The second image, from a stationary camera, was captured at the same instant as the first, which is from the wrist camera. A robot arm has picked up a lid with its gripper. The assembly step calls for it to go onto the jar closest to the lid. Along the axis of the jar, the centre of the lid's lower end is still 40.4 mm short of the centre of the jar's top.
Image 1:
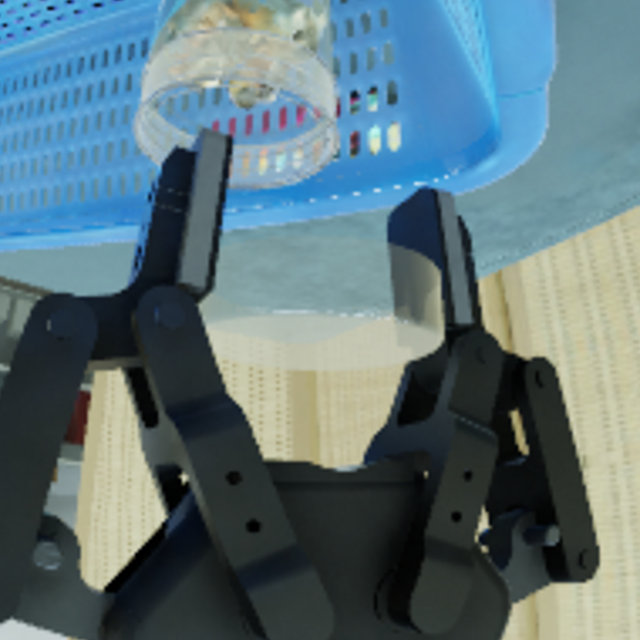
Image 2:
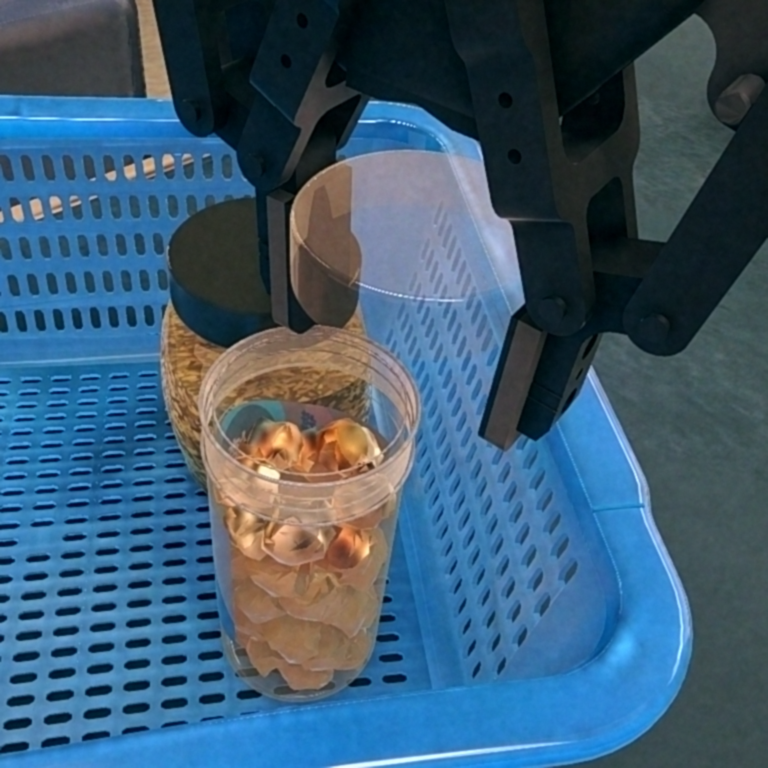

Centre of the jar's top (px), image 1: (235, 142)
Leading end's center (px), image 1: (317, 283)
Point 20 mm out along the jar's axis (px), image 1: (230, 210)
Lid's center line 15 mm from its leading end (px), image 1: (316, 347)
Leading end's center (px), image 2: (417, 274)
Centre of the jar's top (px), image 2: (311, 398)
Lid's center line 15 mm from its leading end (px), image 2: (423, 216)
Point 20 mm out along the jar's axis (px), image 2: (314, 338)
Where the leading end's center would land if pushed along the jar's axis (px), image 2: (397, 401)
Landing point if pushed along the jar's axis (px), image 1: (315, 133)
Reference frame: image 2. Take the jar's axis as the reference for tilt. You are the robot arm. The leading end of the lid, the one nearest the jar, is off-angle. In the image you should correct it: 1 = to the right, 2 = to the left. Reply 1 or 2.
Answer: 2
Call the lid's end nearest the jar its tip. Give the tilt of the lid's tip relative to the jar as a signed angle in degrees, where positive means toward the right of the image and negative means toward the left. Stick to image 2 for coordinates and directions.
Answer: +1.7°
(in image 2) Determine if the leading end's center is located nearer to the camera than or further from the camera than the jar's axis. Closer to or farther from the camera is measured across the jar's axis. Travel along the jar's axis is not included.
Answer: Further
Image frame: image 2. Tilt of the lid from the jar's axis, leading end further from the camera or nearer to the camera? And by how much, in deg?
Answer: Nearer, 0.8 degrees
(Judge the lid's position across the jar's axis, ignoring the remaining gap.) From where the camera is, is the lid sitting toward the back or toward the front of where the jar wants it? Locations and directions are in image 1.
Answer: front
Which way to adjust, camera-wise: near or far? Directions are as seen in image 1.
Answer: Far.
